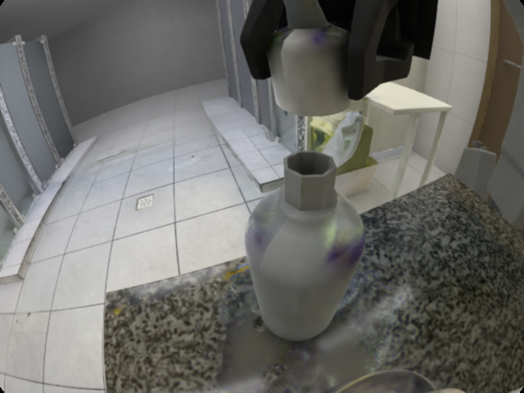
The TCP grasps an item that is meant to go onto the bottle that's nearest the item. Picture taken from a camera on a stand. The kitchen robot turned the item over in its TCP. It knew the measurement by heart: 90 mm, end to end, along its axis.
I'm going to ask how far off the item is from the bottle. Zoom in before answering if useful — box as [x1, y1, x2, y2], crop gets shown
[170, 0, 430, 260]
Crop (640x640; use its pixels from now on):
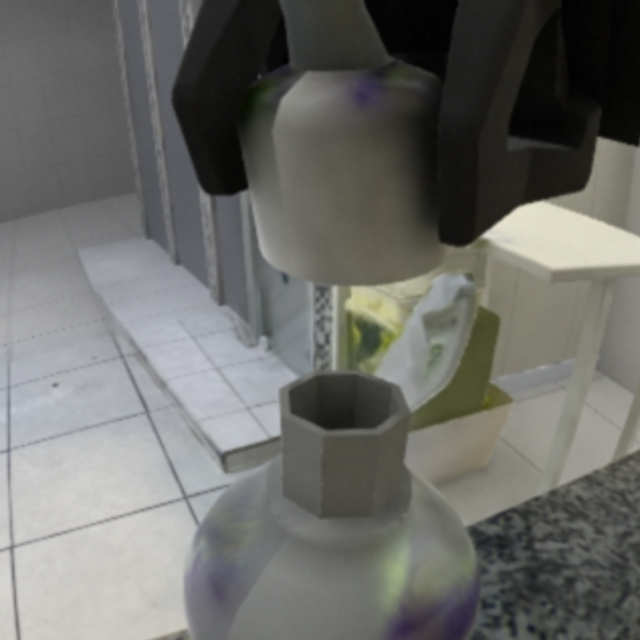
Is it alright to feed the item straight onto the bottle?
No. Swing the item's upper end 3° right and 14° to the far side, pivoting on its leading end. Shift the item 1 mm left and 1 mm to the near side. Then guide it straight on.
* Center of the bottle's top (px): [343, 399]
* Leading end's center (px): [355, 235]
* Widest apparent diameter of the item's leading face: 195 px
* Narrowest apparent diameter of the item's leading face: 89 px
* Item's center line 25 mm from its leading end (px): [339, 44]
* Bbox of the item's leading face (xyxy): [259, 197, 453, 286]
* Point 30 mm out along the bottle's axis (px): [346, 193]
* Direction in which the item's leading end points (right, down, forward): [0.18, 0.60, 0.78]
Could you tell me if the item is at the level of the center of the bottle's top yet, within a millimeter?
No
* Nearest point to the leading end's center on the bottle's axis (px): [346, 237]
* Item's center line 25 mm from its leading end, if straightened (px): [351, 43]
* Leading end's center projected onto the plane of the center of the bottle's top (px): [351, 395]
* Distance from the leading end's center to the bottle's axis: 2 mm
